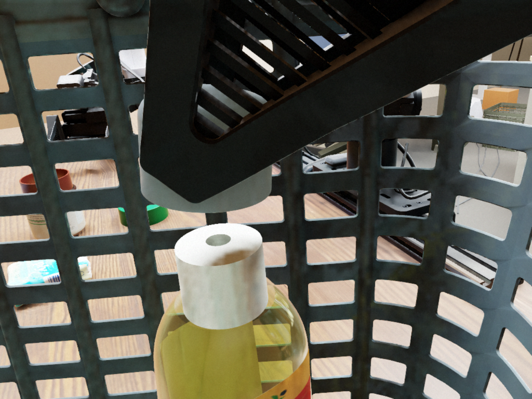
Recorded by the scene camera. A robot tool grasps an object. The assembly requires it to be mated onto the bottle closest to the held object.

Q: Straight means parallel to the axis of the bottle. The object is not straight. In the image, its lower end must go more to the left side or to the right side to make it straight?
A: right
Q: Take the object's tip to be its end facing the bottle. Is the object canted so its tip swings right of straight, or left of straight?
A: Left
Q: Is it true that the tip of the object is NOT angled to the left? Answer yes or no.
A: no
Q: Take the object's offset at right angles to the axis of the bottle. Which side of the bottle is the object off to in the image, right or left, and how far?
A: Left, 1.1 mm
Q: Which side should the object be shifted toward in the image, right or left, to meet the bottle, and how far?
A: Right, 1.1 mm
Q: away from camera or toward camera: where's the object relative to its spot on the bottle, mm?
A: toward camera, 12.5 mm
